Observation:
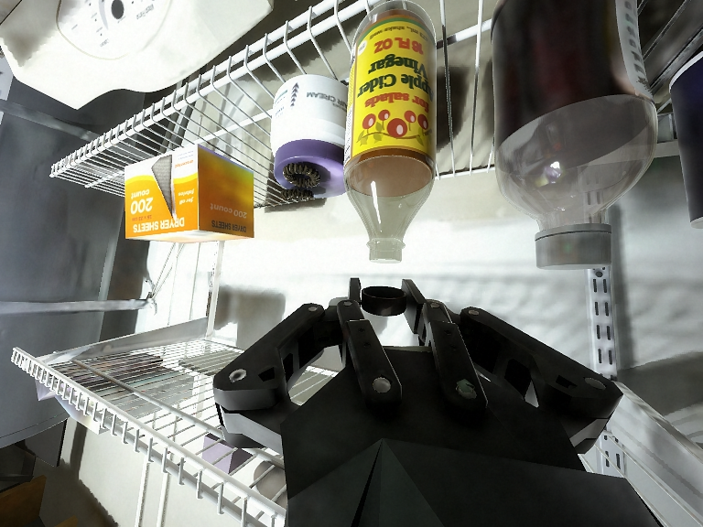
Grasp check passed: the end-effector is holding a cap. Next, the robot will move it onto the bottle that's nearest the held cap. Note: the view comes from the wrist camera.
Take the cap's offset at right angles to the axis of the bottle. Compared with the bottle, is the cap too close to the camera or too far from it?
Too close

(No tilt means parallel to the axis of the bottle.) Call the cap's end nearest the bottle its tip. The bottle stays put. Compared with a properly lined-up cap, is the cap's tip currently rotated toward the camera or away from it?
The tip is rotated 17° toward the camera.

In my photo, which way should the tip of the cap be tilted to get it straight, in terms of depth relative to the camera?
Away from the camera
